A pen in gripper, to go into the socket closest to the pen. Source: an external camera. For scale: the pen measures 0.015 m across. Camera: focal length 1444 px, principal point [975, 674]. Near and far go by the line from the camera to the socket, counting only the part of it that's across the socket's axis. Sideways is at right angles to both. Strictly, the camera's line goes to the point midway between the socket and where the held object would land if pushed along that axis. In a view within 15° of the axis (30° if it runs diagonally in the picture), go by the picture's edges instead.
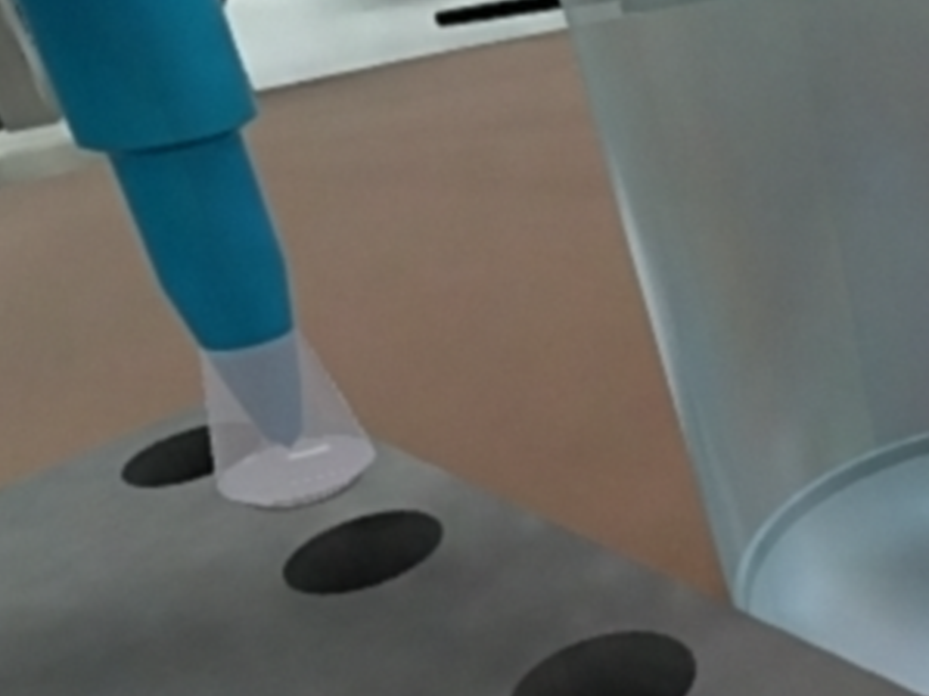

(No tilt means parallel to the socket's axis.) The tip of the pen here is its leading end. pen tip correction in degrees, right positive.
3
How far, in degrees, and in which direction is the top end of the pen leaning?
3° to the right
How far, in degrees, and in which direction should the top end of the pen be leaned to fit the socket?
3° to the left
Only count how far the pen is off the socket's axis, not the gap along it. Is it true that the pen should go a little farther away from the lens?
Yes
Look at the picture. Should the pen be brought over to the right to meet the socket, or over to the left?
right
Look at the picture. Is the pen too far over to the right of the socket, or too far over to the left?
left
